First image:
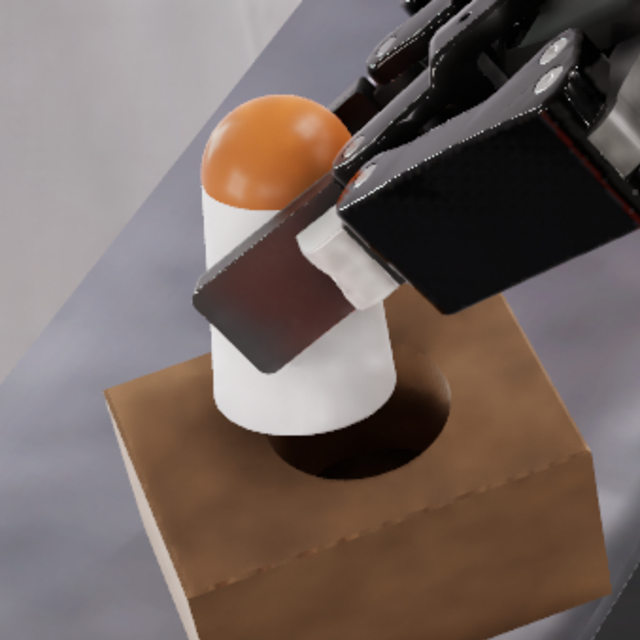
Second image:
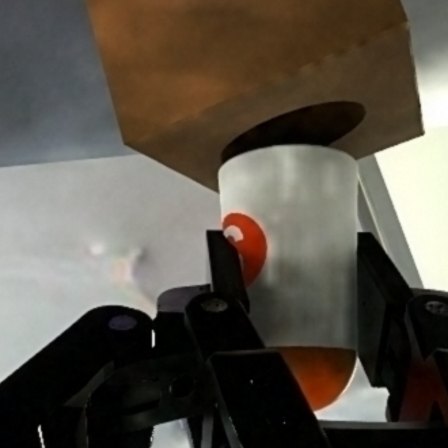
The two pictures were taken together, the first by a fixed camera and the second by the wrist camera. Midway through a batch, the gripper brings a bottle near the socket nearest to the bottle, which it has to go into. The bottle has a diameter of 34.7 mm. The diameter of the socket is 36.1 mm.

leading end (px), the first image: (305, 388)
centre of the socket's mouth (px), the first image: (357, 408)
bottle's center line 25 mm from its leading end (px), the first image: (292, 273)
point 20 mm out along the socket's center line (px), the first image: (340, 335)
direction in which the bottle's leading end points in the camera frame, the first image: [0.09, 0.86, 0.51]
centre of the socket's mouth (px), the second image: (291, 137)
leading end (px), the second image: (286, 170)
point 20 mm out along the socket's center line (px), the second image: (317, 214)
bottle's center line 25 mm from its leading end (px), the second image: (290, 265)
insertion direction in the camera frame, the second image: [-0.25, -0.94, 0.22]
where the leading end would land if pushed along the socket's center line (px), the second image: (280, 152)
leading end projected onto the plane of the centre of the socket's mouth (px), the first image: (309, 406)
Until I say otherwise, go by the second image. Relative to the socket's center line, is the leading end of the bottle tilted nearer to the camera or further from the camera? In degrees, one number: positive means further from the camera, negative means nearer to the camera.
6
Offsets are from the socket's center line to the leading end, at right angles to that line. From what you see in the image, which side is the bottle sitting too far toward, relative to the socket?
The left
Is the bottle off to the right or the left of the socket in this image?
The left
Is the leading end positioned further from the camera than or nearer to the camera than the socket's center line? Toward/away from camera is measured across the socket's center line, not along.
further
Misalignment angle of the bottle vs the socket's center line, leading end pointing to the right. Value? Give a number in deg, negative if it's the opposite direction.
14
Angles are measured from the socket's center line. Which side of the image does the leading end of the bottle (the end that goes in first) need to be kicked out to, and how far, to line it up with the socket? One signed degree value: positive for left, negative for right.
14°
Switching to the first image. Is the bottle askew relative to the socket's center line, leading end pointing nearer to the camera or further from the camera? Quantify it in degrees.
nearer, 15°
